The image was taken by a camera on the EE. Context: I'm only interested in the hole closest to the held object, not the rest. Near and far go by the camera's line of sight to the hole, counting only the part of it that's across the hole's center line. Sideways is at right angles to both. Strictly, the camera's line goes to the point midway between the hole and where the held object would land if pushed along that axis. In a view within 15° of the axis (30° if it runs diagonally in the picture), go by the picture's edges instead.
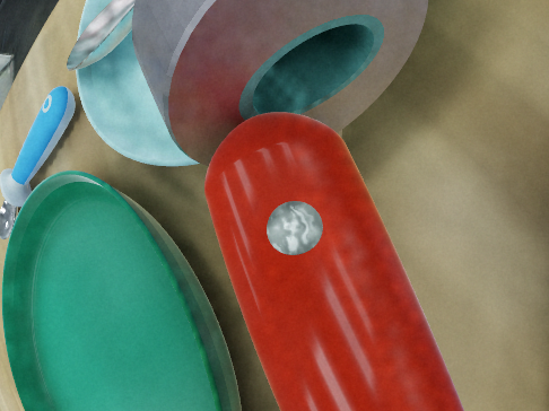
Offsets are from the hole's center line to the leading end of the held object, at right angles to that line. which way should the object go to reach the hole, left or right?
right
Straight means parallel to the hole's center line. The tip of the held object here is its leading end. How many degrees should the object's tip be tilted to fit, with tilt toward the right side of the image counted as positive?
-11°
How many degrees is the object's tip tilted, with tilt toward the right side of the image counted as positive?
11°
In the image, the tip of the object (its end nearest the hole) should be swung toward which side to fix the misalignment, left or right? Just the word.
left
